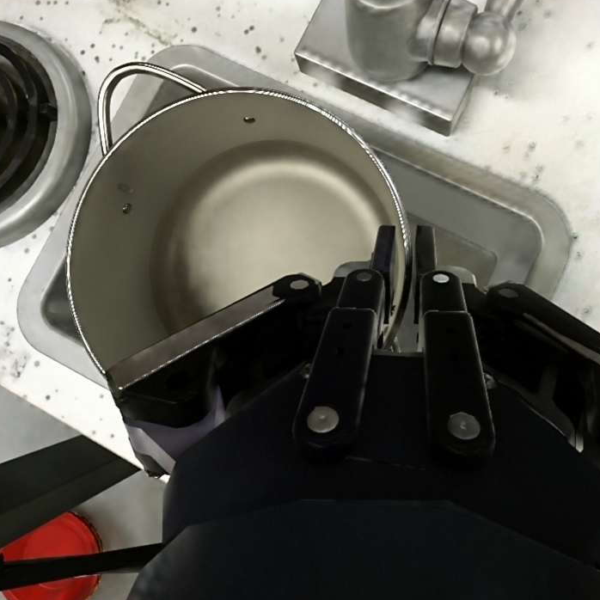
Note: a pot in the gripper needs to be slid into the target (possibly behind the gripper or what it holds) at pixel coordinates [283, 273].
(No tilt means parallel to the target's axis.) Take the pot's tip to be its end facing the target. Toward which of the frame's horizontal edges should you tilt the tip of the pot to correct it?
Toward the bottom edge
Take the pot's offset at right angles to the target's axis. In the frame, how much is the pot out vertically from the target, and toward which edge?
3 mm, toward the top edge
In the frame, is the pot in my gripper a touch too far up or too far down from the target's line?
up
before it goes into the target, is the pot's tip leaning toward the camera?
no
